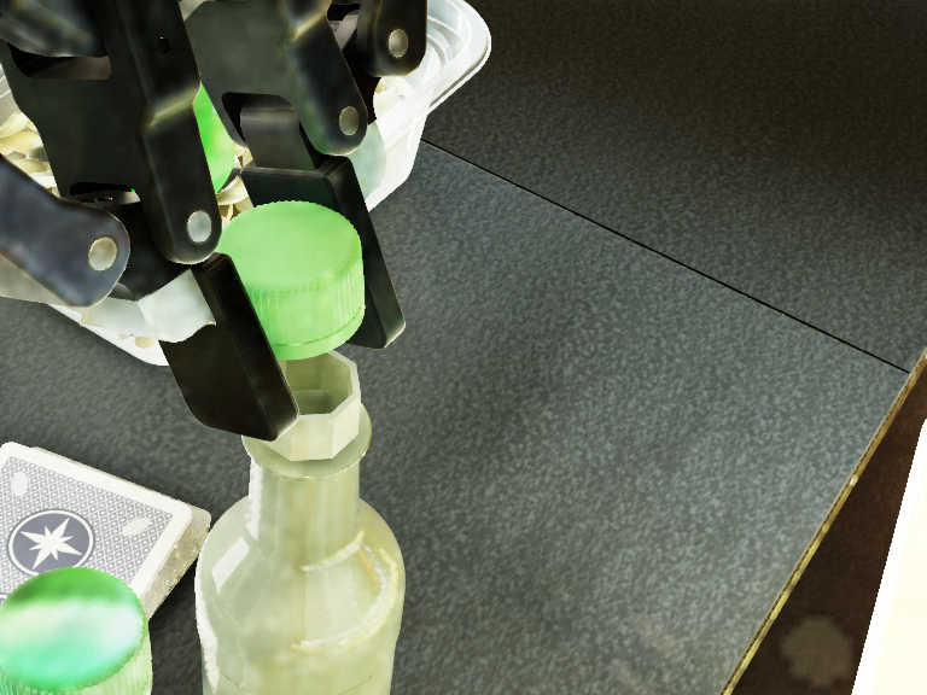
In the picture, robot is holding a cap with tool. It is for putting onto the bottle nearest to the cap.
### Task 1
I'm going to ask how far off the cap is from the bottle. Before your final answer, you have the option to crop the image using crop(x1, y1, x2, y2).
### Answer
crop(120, 200, 450, 530)
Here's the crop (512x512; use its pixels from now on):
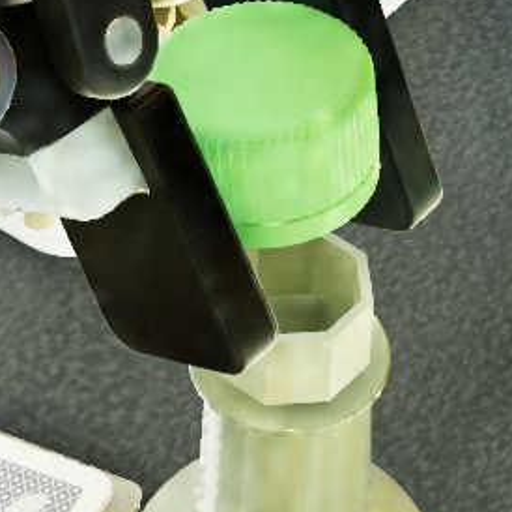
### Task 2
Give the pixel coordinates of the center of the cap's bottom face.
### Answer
[267, 171]
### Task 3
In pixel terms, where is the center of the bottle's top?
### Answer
[292, 281]
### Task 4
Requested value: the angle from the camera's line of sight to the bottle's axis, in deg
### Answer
41.9 degrees
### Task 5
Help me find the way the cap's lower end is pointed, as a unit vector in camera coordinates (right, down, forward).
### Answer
[0.00, 0.73, 0.68]
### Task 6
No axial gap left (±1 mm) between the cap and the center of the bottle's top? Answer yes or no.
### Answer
no
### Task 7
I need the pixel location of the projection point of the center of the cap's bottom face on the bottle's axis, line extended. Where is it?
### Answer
[298, 128]
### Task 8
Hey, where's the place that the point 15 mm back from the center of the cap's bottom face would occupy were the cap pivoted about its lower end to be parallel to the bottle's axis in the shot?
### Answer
[269, 77]
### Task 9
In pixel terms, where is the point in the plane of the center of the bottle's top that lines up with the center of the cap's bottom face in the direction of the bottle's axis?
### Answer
[263, 325]
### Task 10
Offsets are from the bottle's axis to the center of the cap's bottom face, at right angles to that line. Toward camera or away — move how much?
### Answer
7.4 mm away from the camera.
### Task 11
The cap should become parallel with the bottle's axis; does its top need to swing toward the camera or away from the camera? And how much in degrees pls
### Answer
toward, 3.9 degrees
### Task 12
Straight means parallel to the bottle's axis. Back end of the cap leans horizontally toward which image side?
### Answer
Left
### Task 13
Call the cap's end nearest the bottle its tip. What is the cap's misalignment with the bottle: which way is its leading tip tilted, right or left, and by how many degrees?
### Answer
Right, 5.3 degrees
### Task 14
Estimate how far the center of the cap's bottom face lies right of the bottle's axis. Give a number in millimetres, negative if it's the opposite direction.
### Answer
-3.4
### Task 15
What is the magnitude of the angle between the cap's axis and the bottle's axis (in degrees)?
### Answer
6.6 degrees
